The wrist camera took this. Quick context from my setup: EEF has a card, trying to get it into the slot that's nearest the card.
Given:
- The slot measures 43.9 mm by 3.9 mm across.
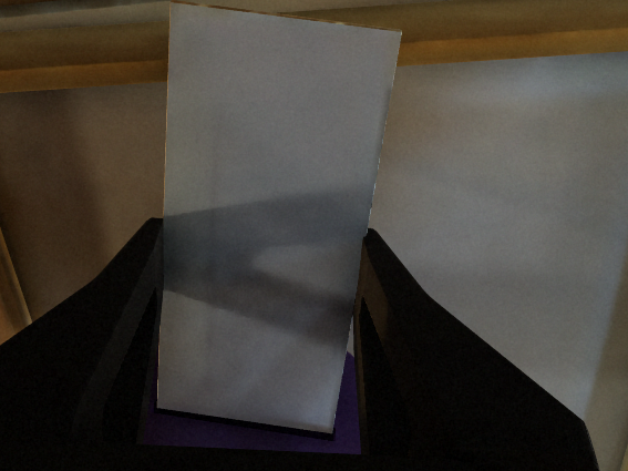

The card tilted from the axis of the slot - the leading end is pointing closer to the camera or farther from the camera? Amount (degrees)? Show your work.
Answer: If it were straight, the card would be seen about 39° from end-on
It's seen about 47° from end-on
Its tail end leans 47 - 39 = 8° farther from the camera, so its leading end points closer to the camera
So: Closer, 8°

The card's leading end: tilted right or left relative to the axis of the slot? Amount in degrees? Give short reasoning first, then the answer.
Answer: Leading end at (243, 420)
50 mm back along its center line: (262, 236)
If it were straight, that would be at (258, 257)
The difference has a component of 2.6 px right
At about 5.02 px/mm, that's 2.6 / 5.02 = 0.5 mm
Its tail end leans asin(0.5 / 50) = 1° that way, so its leading end points left
So: Left, 1°

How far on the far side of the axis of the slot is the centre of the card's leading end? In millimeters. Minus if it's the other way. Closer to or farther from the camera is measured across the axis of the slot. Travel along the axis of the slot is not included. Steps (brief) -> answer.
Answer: Leading end at (243, 420), slot at (242, 420)
Gap along the axis ≈ 2.4 mm
Pushed straight in, it lands at (243, 426)
Its miss has a component of 6.7 px closer to the camera
Scale that way ≈ 3.43 px/mm
Offset = 6.7 / 3.43 = 2.0 mm
So: -2.0

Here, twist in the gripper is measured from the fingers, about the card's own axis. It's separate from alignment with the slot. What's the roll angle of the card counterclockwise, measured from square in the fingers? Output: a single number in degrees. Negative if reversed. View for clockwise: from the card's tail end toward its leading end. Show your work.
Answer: Across its leading end, its midline runs from (157, 406) to (331, 434)
Square in the fingers, that would run from (155, 413) to (331, 426)
So it's rolled about 7° clockwise
So: -7

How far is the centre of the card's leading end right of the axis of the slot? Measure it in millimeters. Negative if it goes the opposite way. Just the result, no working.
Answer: 0.2

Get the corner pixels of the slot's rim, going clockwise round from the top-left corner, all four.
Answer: (153, 399), (336, 428), (335, 441), (149, 412)

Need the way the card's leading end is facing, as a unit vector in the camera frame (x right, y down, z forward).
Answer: [-0.08, 0.85, 0.51]
